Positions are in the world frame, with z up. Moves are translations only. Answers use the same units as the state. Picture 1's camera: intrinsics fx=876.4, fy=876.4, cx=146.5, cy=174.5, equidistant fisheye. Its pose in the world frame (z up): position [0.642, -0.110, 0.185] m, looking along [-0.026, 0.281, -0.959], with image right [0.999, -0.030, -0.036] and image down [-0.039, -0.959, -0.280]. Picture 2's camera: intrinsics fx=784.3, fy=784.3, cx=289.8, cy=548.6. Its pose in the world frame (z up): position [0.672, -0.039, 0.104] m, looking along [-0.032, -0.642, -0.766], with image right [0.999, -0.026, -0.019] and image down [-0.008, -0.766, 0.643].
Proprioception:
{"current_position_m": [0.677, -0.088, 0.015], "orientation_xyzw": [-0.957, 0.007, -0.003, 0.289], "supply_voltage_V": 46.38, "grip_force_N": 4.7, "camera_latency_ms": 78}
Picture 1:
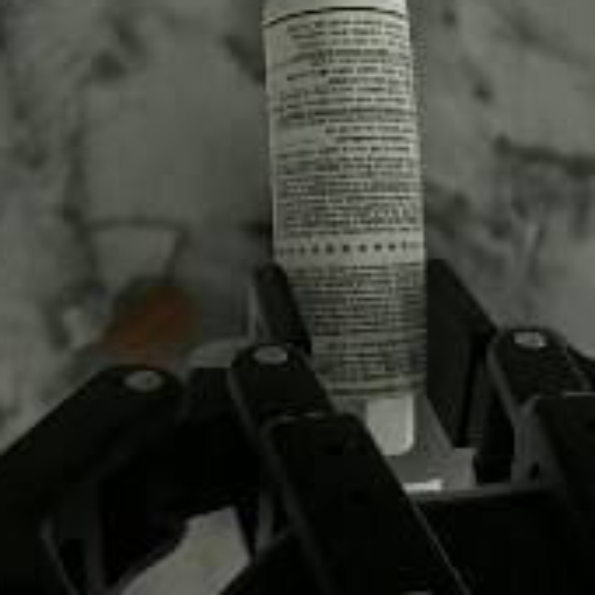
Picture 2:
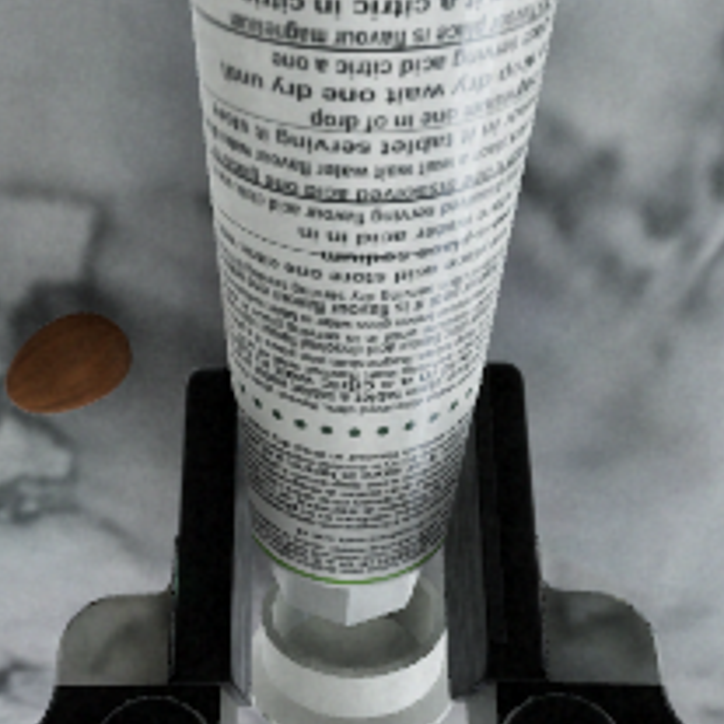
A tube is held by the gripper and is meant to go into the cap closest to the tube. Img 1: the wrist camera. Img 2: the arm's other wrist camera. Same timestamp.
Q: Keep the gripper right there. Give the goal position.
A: [0.677, -0.088, 0.015]
